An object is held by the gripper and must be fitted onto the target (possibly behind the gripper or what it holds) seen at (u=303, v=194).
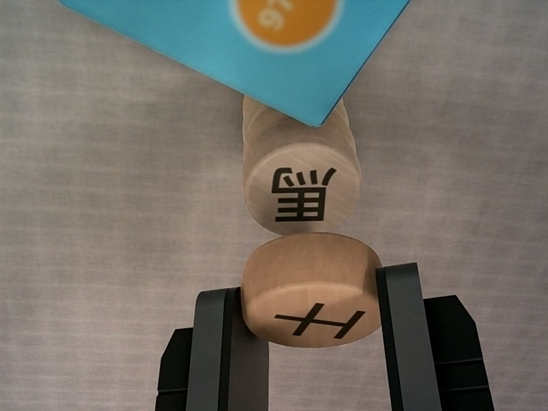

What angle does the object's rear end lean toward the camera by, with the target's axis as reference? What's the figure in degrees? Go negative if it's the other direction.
-16
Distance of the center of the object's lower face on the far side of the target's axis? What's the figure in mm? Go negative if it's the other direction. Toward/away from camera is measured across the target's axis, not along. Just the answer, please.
0
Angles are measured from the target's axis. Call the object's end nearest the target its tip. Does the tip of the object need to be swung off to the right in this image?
No.
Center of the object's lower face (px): (312, 267)
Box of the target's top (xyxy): [243, 144, 362, 239]
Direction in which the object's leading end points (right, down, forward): [0.00, -0.81, 0.59]
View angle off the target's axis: 37 deg
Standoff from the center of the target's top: 22 mm
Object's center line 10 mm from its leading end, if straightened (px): (318, 308)
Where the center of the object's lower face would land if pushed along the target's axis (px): (302, 194)
